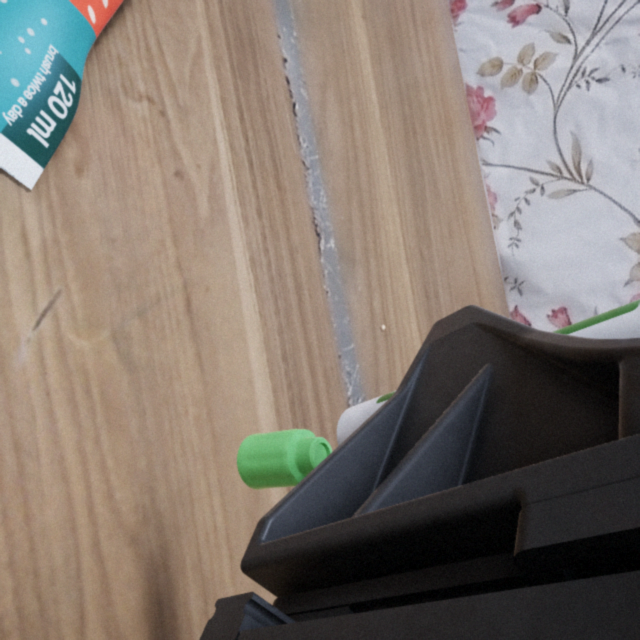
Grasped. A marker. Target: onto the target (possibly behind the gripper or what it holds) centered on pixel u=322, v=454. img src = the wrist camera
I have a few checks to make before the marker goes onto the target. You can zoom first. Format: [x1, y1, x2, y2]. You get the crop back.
[200, 330, 430, 560]
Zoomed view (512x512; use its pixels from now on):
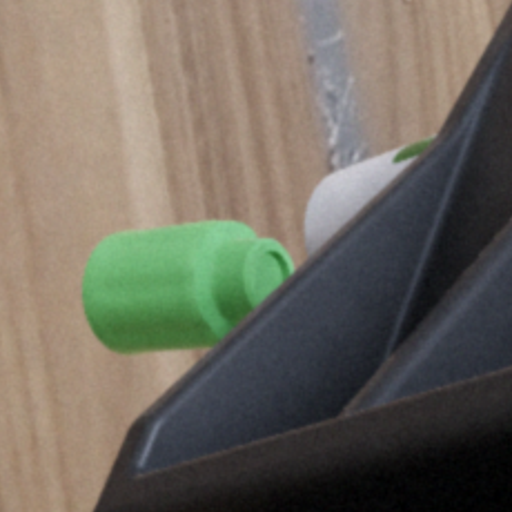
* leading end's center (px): (359, 242)
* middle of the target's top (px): (273, 278)
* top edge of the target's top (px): (268, 236)
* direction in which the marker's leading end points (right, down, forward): [-0.60, 0.33, 0.73]
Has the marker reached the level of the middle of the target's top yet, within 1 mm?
no
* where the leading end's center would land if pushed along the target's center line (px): (209, 259)
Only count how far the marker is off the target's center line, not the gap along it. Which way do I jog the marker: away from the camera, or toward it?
away
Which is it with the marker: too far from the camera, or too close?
Too close to the camera, 12.1 mm.
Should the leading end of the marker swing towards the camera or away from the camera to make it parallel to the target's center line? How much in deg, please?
12.3° towards
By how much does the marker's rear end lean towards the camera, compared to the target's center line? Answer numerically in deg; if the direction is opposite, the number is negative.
12.3
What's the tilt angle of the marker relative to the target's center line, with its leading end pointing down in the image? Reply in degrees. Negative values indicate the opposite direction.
6.9
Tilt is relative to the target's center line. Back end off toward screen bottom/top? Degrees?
Toward screen top, 6.9°
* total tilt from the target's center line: 14.0°
